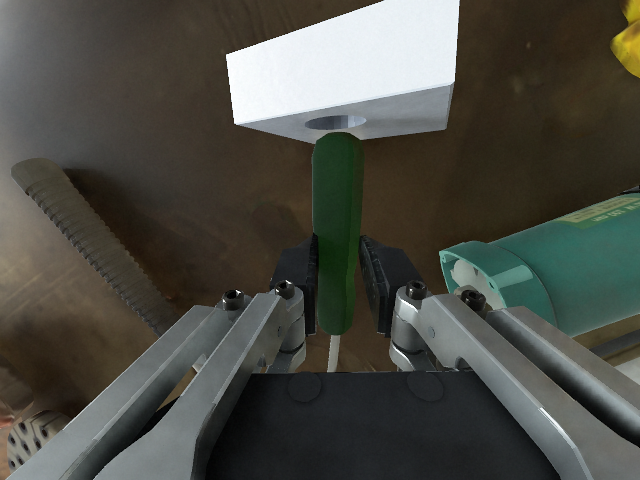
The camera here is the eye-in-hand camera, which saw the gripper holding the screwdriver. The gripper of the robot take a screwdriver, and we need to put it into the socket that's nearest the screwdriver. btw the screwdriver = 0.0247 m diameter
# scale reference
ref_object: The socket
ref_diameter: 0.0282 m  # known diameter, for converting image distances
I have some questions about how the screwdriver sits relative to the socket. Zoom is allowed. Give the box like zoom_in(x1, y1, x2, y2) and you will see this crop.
zoom_in(260, 100, 490, 330)
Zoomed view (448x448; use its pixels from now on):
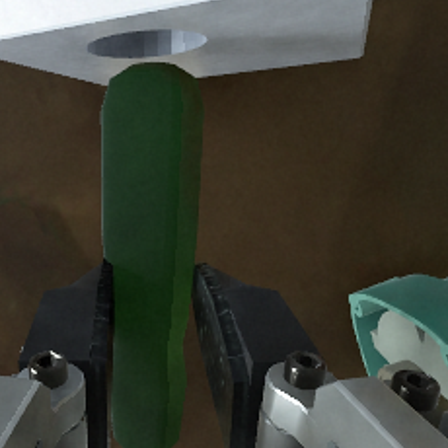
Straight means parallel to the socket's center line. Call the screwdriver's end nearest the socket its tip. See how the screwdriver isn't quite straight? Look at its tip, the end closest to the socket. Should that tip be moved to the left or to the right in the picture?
Left
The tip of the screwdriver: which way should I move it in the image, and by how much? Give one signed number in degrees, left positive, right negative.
5°
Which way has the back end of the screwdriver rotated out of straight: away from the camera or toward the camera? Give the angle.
Toward the camera, 3°
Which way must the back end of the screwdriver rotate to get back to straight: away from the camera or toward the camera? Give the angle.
Away from the camera, 3°
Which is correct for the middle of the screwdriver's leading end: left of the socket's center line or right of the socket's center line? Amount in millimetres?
Right, 1.9 mm
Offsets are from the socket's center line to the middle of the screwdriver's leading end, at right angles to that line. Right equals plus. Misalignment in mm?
1.9 mm
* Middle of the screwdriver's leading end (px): (154, 67)
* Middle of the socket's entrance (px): (145, 45)
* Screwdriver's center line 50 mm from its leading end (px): (146, 274)
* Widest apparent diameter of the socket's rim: 122 px
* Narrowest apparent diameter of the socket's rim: 27 px
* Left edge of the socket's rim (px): (85, 50)
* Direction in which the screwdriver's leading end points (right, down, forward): [0.03, -0.98, -0.18]
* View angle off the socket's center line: 78 degrees
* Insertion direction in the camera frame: [-0.05, -0.97, -0.23]
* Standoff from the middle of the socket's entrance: 4.8 mm
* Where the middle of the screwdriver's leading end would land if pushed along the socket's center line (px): (153, 45)
